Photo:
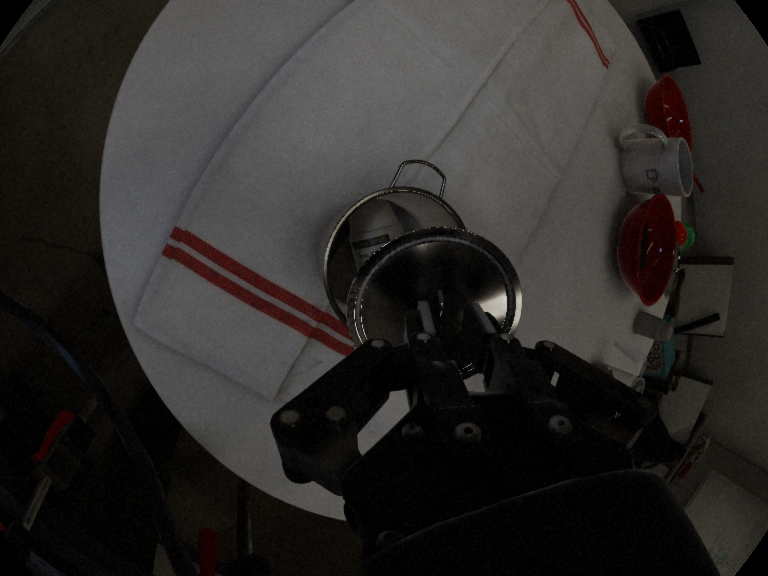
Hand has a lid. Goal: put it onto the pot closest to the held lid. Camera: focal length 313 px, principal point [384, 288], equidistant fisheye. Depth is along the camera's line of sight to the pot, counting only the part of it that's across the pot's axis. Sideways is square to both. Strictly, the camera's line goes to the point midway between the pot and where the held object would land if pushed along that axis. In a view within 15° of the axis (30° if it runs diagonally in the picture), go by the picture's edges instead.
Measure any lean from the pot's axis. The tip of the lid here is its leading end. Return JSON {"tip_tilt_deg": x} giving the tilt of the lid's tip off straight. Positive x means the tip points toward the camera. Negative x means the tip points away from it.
{"tip_tilt_deg": -13}

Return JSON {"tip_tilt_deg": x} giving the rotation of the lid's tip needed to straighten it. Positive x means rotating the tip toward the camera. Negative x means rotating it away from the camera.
{"tip_tilt_deg": 13}

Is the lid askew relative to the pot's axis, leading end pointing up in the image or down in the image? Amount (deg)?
up, 18°

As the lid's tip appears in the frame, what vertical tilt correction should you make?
Tip tilted down

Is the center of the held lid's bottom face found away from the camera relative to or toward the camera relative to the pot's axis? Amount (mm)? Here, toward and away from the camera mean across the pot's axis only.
away, 21 mm

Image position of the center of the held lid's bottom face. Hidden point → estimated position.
[436, 314]

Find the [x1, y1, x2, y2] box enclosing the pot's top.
[323, 186, 473, 345]

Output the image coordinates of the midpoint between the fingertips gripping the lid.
[446, 318]

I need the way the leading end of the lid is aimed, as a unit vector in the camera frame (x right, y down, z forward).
[0.02, -0.38, 0.92]

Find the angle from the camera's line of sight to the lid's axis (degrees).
29°

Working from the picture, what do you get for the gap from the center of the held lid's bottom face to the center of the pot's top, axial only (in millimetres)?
20 mm

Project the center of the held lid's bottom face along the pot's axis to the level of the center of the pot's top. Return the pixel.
[421, 304]
